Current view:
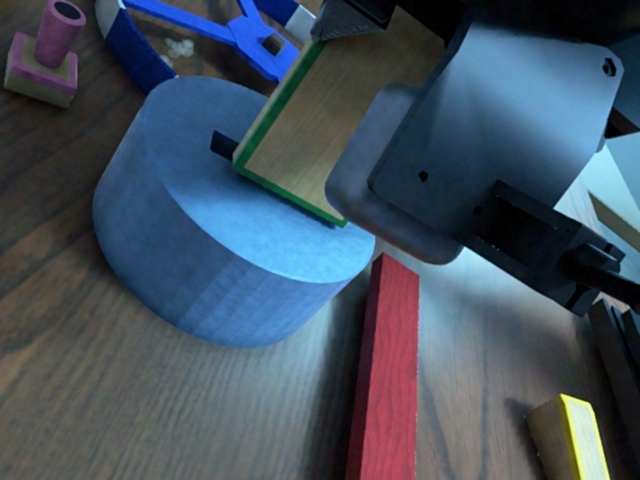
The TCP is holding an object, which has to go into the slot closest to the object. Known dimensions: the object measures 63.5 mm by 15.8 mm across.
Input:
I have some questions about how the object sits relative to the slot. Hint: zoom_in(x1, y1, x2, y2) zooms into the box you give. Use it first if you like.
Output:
zoom_in(30, 0, 400, 370)
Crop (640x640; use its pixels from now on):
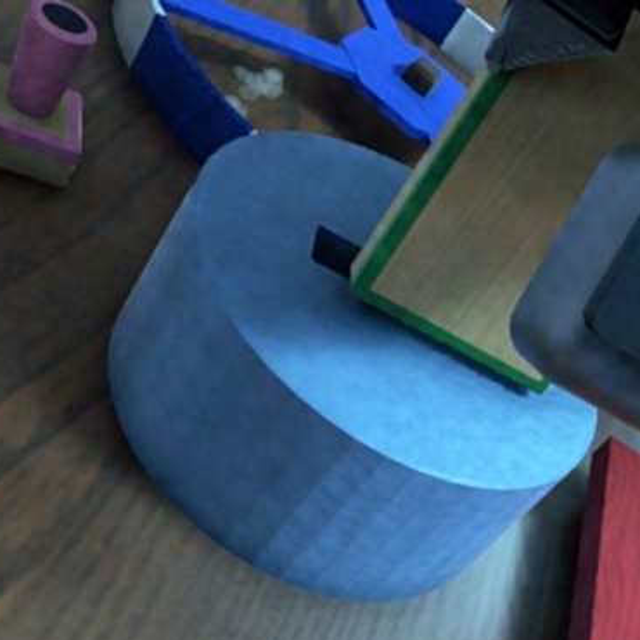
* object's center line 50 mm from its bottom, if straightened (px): (555, 206)
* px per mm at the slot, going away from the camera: 1.8

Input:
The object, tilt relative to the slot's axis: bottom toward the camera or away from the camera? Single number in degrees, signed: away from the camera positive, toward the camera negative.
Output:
-10
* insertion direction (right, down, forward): [-0.58, 0.60, 0.55]
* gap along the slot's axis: 2.6 mm
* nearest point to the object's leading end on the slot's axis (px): (420, 289)
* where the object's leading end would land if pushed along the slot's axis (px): (442, 340)
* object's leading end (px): (447, 334)
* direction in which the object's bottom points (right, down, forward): [-0.57, 0.72, 0.40]
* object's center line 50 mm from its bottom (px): (553, 190)
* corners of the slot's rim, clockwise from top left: (317, 223), (507, 326), (508, 363), (310, 259)
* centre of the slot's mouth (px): (415, 295)

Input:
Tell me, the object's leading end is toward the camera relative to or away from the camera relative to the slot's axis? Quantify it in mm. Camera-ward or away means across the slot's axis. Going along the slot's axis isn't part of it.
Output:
toward, 9.1 mm

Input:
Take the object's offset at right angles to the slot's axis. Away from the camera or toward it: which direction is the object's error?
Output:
Toward the camera.
